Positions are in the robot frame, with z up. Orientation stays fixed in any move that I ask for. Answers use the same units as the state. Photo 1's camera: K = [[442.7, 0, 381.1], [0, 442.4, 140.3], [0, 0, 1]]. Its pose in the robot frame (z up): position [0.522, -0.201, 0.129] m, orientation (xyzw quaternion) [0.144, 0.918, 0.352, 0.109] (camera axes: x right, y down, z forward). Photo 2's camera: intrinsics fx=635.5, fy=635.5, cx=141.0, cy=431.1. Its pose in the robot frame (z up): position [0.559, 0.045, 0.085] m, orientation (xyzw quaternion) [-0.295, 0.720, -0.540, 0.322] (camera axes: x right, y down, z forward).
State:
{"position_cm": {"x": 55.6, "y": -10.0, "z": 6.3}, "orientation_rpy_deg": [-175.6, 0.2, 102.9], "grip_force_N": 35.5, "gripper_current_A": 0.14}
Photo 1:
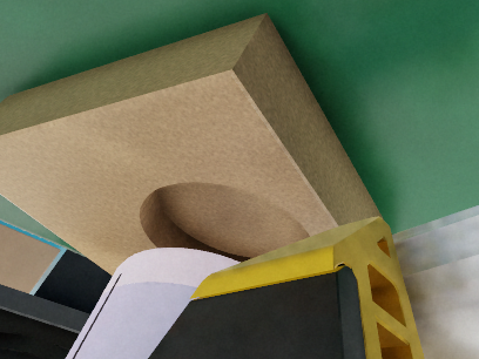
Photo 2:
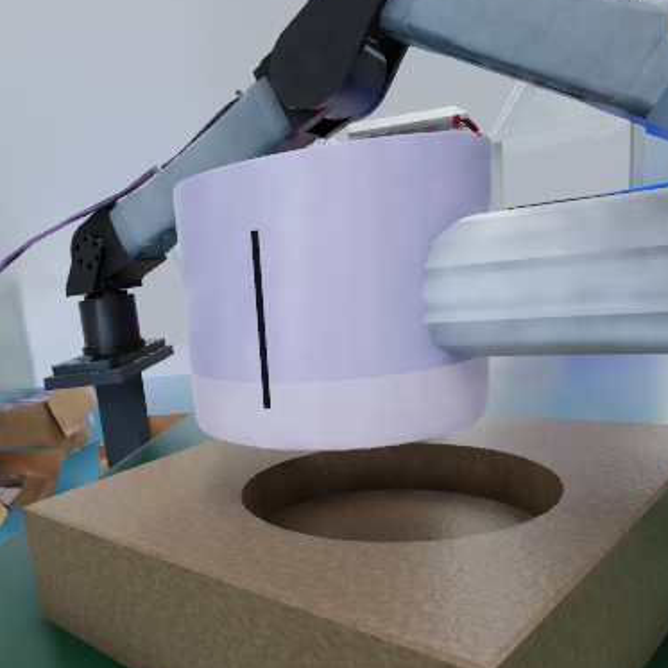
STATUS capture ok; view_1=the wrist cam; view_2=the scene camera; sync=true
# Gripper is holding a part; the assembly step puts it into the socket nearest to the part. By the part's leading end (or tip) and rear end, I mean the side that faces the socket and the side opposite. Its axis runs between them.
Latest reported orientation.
[-175.6, 0.2, 102.9]
